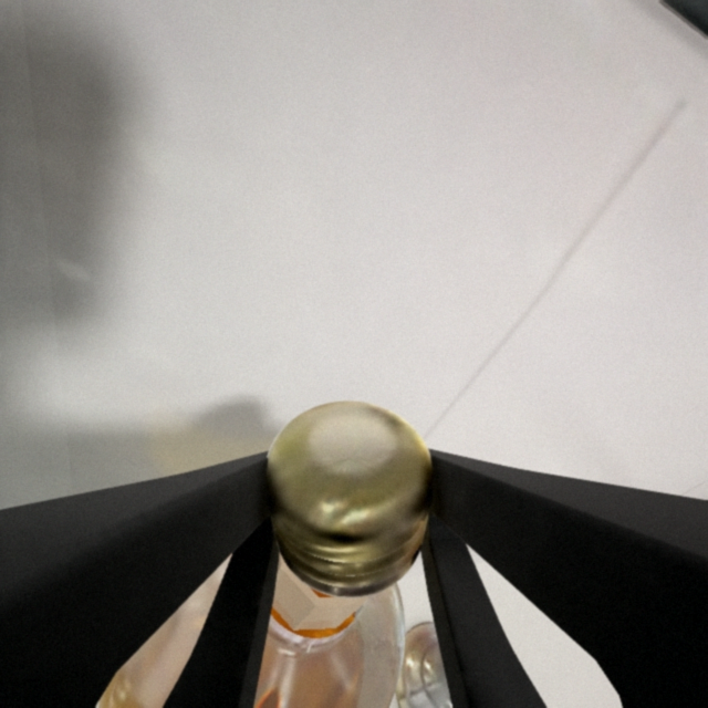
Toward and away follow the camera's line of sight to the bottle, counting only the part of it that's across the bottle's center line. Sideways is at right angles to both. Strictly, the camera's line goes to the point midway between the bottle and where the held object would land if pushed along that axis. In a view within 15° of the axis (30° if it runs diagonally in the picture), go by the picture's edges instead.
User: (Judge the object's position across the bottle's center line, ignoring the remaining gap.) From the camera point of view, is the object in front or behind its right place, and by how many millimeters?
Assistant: Behind, 2 mm
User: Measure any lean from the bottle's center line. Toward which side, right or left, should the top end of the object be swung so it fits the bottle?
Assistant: right
